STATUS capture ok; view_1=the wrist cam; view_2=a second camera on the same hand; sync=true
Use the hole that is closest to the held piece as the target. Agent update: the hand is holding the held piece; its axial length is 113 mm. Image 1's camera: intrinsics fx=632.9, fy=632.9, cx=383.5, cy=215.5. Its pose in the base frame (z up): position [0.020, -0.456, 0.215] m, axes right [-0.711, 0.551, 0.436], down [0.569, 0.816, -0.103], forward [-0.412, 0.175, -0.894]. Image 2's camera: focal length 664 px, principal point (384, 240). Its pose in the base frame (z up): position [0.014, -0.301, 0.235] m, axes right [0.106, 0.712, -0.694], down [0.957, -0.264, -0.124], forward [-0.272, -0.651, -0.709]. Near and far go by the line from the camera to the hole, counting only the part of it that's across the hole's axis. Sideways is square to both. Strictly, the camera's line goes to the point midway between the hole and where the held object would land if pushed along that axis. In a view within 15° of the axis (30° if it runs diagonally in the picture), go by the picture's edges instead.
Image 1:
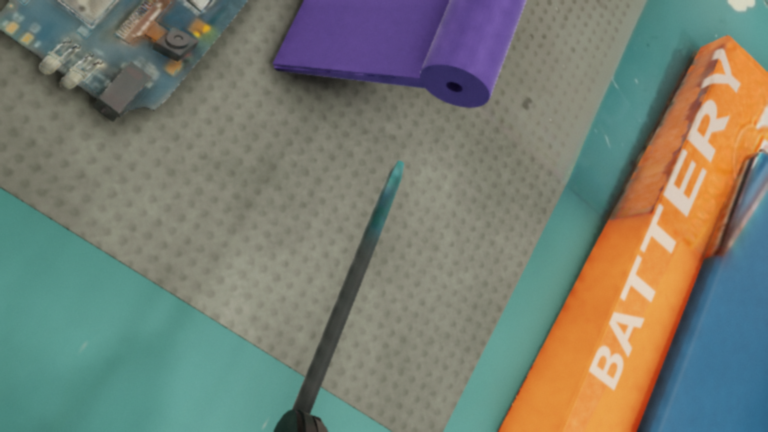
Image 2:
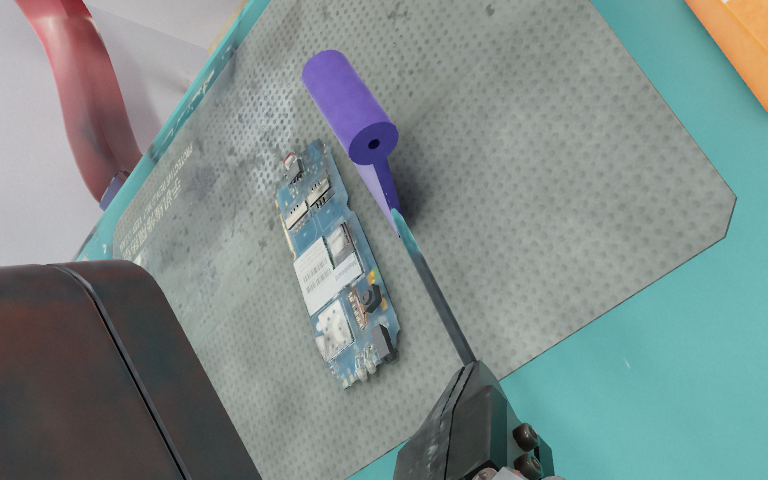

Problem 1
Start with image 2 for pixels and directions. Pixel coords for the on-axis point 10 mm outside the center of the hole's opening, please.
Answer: (386, 162)
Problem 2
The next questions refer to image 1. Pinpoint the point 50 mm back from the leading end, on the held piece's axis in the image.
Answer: (322, 357)
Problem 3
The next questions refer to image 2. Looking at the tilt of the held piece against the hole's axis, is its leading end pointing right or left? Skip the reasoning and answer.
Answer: right
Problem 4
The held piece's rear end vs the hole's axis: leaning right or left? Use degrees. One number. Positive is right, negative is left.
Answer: -4
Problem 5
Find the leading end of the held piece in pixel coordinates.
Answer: (393, 210)
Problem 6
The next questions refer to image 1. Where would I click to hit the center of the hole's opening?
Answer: (454, 87)
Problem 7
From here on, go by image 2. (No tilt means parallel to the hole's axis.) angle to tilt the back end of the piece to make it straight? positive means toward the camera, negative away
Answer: -4°
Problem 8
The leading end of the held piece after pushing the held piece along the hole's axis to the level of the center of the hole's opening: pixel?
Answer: (359, 157)
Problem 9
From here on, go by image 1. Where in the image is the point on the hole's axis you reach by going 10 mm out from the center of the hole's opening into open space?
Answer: (441, 119)
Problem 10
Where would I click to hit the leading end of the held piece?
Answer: (400, 162)
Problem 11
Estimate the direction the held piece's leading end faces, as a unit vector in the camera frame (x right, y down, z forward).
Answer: [0.34, -0.86, 0.38]
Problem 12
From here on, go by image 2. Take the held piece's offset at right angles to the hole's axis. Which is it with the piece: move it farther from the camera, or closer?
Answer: Move it closer to the camera, 1.5 mm.
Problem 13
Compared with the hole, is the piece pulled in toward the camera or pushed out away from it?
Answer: Pushed out
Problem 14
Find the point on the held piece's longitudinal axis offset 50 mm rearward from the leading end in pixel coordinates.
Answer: (455, 333)
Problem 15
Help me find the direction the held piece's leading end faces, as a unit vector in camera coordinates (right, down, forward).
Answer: [-0.34, -0.72, 0.61]
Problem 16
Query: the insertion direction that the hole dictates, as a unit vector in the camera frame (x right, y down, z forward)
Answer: [-0.43, -0.71, 0.55]
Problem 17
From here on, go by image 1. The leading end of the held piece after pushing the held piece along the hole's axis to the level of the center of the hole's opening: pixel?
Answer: (437, 71)
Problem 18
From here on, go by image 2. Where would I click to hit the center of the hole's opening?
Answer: (374, 144)
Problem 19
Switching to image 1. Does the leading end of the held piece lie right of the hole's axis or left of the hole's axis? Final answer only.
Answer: left
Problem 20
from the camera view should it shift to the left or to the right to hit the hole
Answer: to the right
